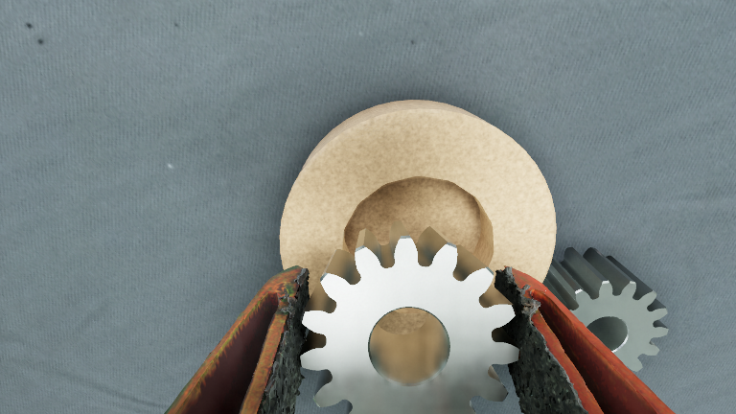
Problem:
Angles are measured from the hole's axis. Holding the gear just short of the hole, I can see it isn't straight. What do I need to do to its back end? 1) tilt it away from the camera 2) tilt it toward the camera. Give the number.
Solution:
1
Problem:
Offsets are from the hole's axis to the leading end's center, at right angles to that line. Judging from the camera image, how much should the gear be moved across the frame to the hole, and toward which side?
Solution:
7.9 mm toward the right
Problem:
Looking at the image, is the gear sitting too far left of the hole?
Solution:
Yes
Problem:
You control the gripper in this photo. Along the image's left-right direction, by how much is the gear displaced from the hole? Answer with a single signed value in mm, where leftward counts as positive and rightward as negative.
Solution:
+7.9 mm
